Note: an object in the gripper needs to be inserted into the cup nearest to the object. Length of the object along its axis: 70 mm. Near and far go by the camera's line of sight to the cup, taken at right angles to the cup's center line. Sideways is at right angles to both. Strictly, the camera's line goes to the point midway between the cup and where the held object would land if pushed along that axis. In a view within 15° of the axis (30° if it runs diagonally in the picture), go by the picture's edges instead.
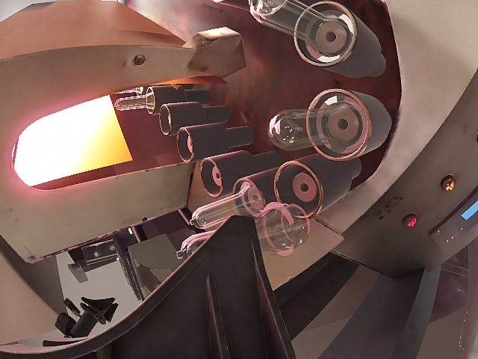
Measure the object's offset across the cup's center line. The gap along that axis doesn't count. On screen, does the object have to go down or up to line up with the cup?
Up
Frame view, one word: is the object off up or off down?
down
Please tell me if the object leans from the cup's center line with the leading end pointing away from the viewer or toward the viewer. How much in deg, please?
toward, 4°
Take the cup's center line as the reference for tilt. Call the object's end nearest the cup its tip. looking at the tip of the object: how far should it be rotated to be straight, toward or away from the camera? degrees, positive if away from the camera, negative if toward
+4°
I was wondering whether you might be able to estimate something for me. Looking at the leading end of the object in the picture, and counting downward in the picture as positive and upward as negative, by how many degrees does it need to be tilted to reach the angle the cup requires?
-10°
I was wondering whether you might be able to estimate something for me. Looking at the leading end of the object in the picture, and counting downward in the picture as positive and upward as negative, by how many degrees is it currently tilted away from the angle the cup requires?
+10°
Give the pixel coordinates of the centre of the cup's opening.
(296, 191)
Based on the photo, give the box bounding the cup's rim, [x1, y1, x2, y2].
[276, 165, 319, 216]
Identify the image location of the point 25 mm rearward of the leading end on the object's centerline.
(260, 234)
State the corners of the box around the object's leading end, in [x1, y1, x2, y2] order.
[281, 203, 310, 244]
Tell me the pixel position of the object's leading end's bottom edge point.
(301, 244)
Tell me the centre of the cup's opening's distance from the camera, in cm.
14.2 cm
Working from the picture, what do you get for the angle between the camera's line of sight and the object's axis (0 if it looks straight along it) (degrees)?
49°
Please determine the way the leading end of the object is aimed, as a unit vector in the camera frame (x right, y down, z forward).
[0.87, -0.11, 0.49]
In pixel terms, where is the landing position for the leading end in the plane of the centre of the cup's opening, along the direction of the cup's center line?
(306, 216)
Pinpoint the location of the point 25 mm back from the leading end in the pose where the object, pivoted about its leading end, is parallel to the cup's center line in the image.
(265, 241)
